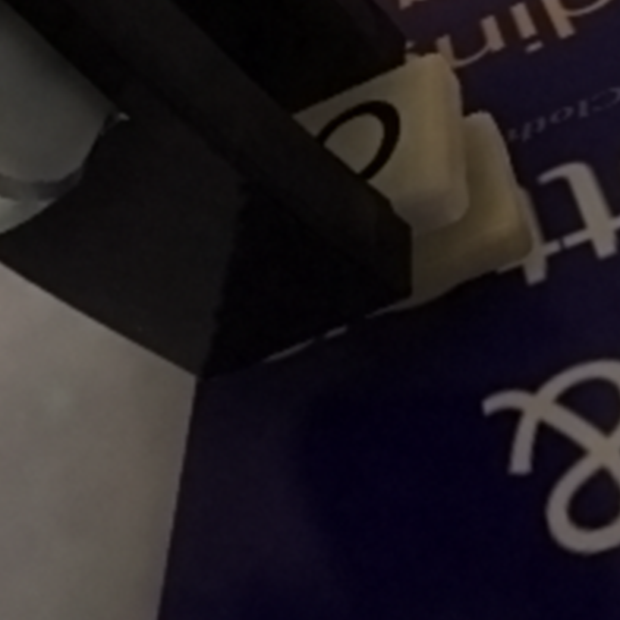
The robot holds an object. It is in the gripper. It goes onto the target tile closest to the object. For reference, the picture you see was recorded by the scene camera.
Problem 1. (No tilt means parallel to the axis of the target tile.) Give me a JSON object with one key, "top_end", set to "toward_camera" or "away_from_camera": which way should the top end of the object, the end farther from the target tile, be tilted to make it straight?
{"top_end": "away_from_camera"}

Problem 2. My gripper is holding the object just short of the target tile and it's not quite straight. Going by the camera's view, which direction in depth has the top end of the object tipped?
Toward the camera

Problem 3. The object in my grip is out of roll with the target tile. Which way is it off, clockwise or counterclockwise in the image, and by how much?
Clockwise, by 7.3°.

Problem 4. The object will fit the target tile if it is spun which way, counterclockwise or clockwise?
counterclockwise

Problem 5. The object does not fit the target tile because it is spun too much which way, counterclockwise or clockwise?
clockwise

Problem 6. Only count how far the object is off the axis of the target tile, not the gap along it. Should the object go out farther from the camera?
Yes

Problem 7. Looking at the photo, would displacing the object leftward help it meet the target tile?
No

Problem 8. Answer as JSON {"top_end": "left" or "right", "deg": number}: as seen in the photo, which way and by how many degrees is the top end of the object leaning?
{"top_end": "left", "deg": 6.2}
